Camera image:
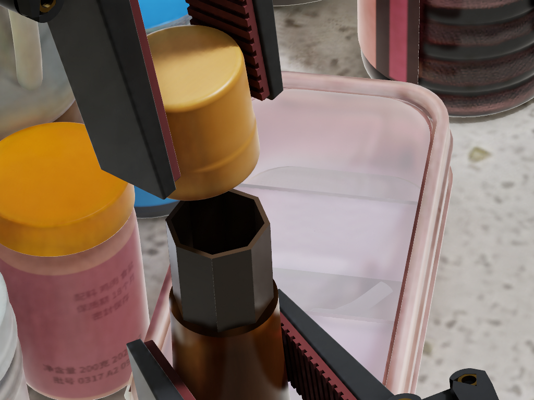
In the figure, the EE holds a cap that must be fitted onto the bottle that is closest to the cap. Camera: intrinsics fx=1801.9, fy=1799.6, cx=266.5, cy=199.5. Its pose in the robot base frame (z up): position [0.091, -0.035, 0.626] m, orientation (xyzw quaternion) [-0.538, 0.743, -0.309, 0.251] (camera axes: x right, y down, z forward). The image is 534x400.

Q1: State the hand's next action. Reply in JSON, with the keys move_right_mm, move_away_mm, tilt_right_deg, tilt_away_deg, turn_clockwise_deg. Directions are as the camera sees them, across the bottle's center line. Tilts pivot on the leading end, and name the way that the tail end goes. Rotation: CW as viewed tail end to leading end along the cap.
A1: {"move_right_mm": 3.5, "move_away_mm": -3.4, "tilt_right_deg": 6, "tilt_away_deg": 0, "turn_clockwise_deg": 0}
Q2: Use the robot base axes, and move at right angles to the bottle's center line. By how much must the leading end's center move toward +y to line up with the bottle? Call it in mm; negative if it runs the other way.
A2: -3
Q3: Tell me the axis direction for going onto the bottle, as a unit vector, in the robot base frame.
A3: [0.00, 0.00, -1.00]
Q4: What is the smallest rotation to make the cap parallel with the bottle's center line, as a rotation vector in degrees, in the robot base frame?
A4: [6, -1, 0]
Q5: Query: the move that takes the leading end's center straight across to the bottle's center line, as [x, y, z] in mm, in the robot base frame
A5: [-4.1, -2.7, 0.0]
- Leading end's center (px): (198, 158)
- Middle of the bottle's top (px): (217, 220)
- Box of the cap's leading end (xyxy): [137, 116, 260, 201]
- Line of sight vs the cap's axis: 49°
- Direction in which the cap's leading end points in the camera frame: [0.14, 0.71, 0.68]
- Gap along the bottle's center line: 20 mm
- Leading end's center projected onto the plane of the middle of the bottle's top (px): (203, 213)
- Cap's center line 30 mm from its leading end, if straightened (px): (190, 69)
